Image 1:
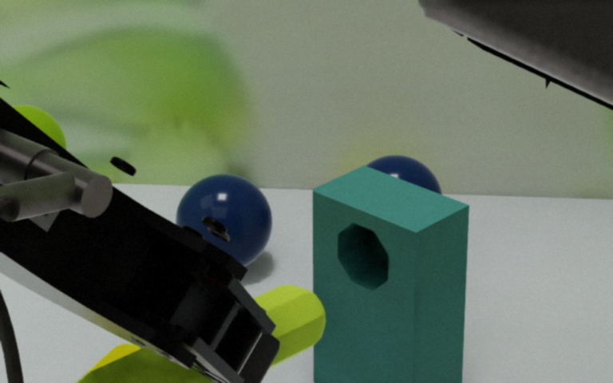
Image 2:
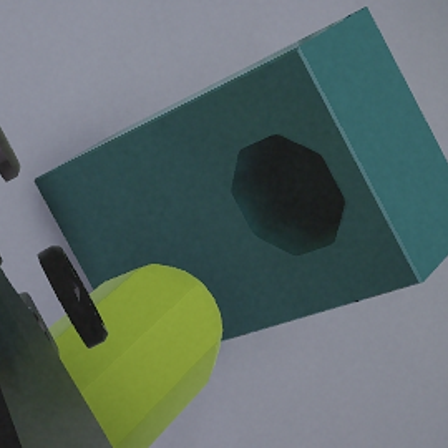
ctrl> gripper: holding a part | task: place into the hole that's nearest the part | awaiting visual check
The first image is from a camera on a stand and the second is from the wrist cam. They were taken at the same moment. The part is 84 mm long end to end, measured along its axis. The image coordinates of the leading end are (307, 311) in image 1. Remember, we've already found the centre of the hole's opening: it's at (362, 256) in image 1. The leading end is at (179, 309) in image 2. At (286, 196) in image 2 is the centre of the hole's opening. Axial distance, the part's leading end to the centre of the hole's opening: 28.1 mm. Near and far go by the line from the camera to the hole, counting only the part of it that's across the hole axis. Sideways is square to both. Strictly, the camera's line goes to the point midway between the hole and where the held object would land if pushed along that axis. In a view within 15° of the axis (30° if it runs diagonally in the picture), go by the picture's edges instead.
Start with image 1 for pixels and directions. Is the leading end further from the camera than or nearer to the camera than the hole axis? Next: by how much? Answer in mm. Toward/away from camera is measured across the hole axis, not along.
nearer, 0.5 mm
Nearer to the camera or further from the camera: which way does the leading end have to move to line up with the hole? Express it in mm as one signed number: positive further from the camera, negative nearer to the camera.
0.5
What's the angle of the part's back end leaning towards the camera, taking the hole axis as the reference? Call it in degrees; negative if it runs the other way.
4
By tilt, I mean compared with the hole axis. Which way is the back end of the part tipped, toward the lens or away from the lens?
Toward the lens
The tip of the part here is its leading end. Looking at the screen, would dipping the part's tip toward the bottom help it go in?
No
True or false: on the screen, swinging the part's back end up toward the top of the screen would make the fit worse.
True
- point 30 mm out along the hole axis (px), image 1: (291, 293)
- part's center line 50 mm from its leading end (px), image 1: (180, 372)
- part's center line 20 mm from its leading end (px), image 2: (102, 382)
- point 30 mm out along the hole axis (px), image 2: (179, 279)
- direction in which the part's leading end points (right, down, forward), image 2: [0.49, -0.36, 0.79]
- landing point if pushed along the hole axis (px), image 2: (277, 229)
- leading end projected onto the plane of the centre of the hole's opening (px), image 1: (374, 276)
